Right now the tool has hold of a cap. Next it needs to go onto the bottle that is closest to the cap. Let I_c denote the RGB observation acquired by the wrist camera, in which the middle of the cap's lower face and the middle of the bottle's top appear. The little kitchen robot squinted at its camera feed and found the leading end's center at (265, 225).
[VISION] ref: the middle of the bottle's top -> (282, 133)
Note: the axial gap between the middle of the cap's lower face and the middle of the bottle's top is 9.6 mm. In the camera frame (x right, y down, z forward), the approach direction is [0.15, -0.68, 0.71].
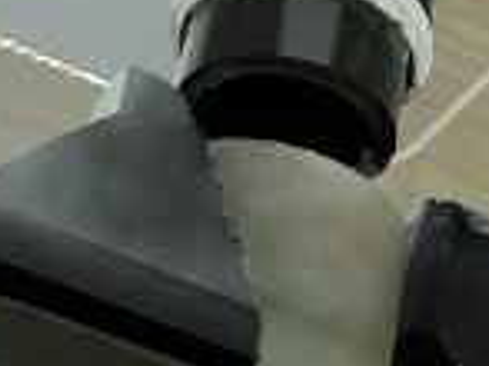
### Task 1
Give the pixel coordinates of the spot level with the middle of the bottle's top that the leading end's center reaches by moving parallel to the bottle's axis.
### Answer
(279, 149)
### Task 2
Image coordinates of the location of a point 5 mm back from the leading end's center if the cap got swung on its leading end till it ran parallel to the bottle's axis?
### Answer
(258, 268)
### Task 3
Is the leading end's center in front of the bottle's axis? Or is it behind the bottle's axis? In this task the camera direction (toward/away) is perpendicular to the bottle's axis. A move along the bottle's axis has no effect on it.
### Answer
Behind
